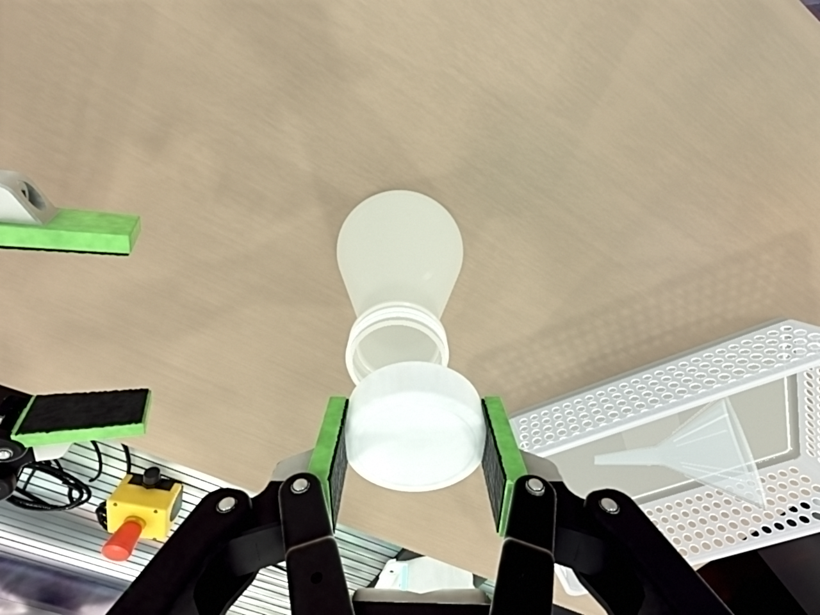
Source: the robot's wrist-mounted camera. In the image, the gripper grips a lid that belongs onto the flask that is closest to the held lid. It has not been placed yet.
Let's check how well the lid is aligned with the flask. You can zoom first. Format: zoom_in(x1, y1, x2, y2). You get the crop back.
zoom_in(290, 230, 560, 500)
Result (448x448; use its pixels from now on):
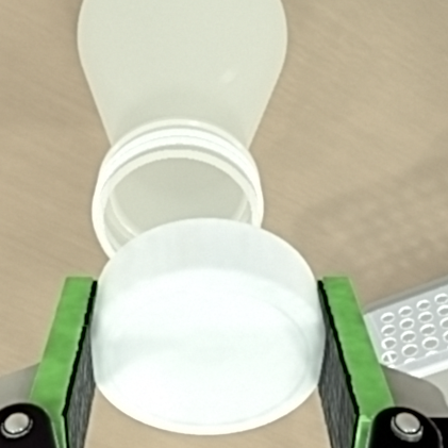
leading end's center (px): (206, 301)
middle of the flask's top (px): (179, 223)
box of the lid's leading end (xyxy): [96, 216, 316, 373]
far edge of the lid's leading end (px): (206, 374)
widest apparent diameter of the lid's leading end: 221 px
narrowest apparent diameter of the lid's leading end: 158 px
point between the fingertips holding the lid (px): (206, 308)
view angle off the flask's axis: 34 degrees
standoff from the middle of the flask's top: 23 mm
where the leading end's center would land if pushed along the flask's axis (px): (204, 245)
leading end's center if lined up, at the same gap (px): (178, 278)
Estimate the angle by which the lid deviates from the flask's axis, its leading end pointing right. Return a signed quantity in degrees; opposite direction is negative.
+1
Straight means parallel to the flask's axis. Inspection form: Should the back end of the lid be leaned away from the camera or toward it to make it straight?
The back end should be leaned 5° toward the camera.
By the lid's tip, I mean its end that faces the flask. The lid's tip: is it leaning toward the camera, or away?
toward
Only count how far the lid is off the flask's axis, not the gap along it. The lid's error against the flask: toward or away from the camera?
Away
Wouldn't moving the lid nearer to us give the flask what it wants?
Yes
